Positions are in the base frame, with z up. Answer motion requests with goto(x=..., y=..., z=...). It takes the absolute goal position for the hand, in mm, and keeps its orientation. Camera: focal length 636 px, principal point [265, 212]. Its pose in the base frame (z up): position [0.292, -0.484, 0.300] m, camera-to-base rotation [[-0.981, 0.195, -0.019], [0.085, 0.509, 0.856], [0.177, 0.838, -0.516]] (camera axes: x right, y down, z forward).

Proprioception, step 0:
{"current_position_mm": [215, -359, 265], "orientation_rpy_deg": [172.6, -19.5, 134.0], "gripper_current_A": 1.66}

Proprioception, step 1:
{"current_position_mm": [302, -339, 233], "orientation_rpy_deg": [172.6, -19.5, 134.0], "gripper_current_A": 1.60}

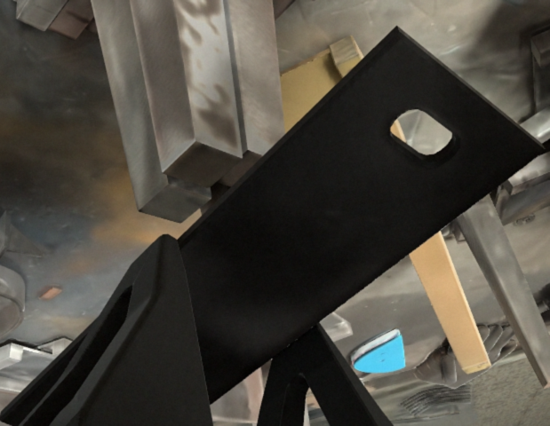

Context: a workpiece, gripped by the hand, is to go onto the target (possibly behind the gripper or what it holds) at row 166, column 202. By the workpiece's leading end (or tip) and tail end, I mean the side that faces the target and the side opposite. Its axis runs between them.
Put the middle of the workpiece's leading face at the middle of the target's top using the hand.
goto(x=302, y=-342, z=194)
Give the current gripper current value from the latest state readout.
1.60 A
